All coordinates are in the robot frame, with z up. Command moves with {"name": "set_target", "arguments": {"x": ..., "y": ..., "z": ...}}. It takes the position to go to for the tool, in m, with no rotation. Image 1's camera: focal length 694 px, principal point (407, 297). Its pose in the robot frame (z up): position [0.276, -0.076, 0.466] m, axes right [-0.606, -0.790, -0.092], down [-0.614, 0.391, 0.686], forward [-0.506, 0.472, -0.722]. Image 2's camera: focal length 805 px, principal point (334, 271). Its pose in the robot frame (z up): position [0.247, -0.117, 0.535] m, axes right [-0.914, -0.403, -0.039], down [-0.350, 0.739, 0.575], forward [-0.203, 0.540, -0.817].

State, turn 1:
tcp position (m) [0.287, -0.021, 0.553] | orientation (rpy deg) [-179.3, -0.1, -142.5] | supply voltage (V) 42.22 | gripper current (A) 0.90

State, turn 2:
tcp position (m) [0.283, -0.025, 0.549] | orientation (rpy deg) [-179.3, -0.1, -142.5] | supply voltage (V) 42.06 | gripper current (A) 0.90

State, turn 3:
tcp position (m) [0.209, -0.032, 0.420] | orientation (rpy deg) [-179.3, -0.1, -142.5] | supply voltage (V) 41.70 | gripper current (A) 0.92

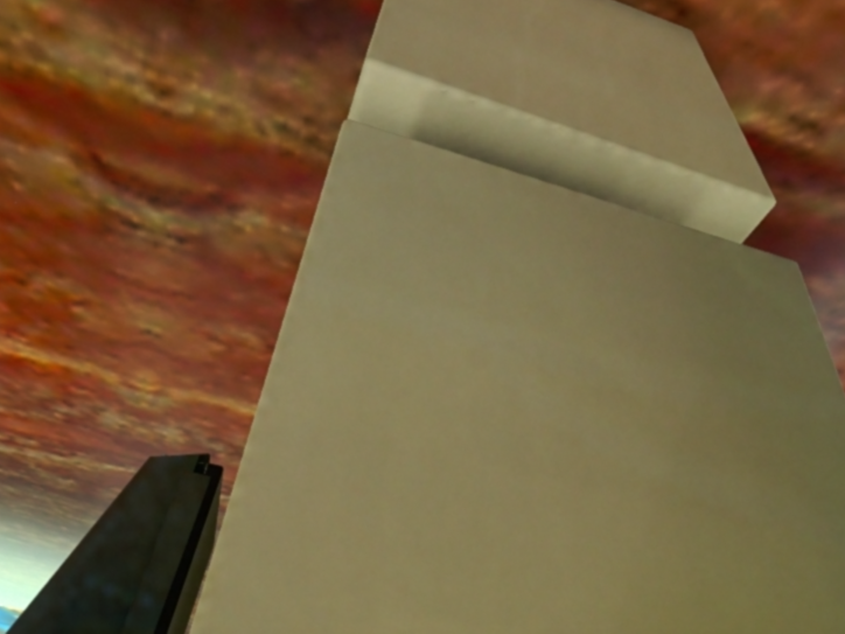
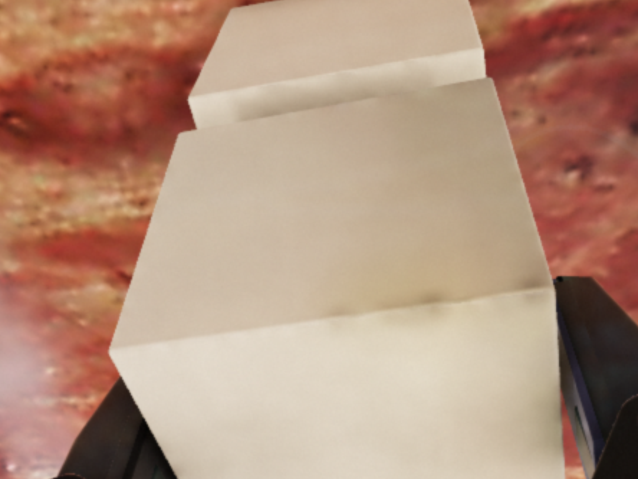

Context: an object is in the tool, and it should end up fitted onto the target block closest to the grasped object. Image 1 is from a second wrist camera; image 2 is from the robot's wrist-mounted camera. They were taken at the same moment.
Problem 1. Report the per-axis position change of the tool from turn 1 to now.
[-0.078, -0.011, -0.133]
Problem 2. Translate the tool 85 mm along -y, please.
{"name": "set_target", "arguments": {"x": 0.209, "y": -0.117, "z": 0.420}}
